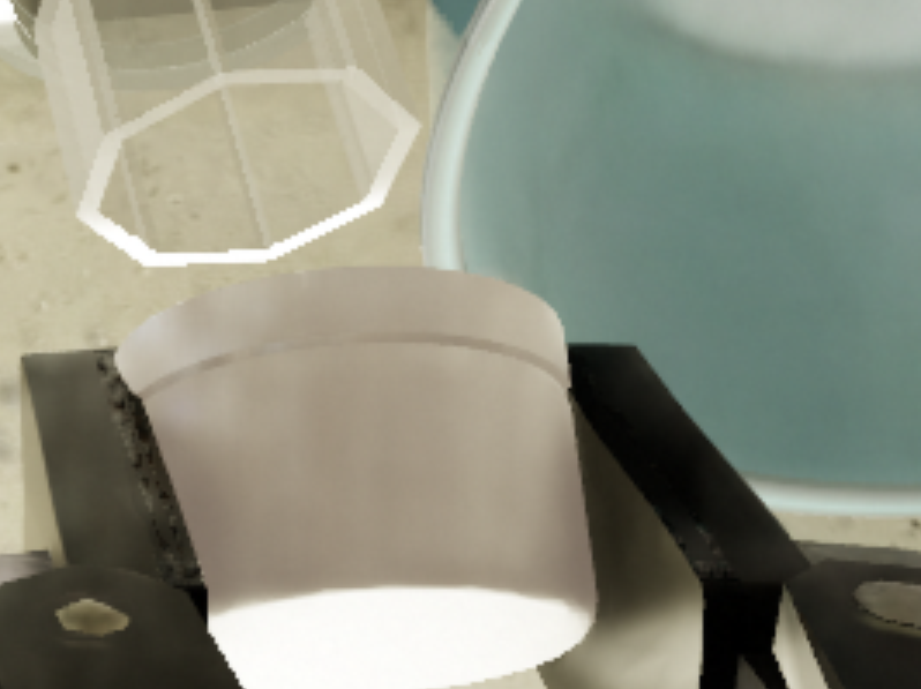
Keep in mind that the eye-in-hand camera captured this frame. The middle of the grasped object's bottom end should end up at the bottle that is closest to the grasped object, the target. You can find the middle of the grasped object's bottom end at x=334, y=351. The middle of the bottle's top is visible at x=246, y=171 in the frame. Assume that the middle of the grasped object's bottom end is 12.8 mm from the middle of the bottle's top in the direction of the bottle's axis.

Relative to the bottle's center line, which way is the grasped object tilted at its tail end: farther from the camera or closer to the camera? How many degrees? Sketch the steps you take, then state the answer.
If it were straight, the grasped object would be seen about 62° from end-on
It's seen about 69° from end-on
Its tail end leans 69 - 62 = 7° farther from the camera, so its leading end points closer to the camera
Answer: Farther, 7 deg

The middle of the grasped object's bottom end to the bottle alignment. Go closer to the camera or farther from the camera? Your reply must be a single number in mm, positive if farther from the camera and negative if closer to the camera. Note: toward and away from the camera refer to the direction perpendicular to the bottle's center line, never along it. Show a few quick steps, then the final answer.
Leading end at x=334, y=351, bottle at x=246, y=171
Gap along the axis ≈ 12.8 mm
Pushed straight on, it lands at x=287, y=193
Its miss has a component of 31.8 px farther from the camera
Scale that way ≈ 7.79 px/mm
Offset = 31.8 / 7.79 = 4.1 mm
Answer: -4.1

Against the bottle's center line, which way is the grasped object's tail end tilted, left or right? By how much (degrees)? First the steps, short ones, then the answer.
Leading end at x=334, y=351
10 mm back along its center line: x=350, y=496
If it were straight, that would be at x=374, y=484
The difference has a component of 26.0 px left
At about 15.82 px/mm, that's 26.0 / 15.82 = 1.6 mm
Its tail end leans asin(1.6 / 10) = 9° that way, so its leading end points right
Answer: Left, 9 deg
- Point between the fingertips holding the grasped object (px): x=316, y=483
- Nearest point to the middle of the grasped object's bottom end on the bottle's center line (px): x=292, y=331
